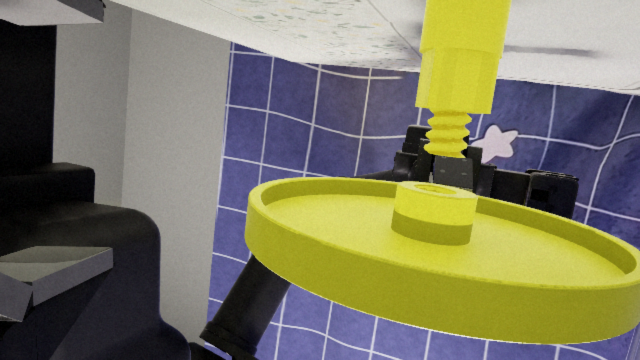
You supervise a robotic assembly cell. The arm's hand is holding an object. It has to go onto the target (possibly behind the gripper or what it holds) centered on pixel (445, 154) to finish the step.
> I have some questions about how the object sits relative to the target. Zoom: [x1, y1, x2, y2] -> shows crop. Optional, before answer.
[340, 110, 520, 290]
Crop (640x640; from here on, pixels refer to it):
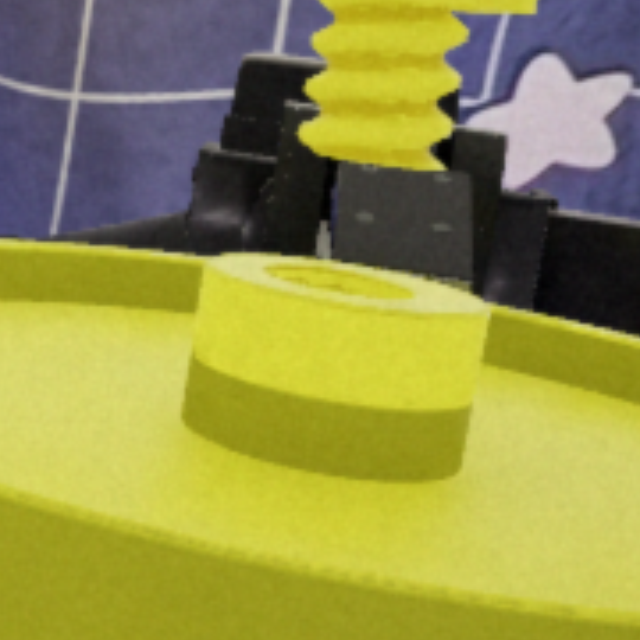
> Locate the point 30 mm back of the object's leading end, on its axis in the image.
(312, 476)
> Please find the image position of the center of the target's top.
(375, 159)
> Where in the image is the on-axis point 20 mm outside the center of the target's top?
(355, 290)
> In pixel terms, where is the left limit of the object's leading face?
(205, 258)
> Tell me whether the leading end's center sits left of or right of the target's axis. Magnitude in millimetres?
left, 2 mm
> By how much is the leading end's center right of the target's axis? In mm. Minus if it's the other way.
-2
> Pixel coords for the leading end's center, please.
(345, 281)
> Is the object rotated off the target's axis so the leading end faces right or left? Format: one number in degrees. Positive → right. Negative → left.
1
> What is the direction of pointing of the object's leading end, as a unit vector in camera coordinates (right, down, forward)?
[0.13, -0.98, -0.16]
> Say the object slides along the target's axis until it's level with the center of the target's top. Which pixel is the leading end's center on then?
(364, 161)
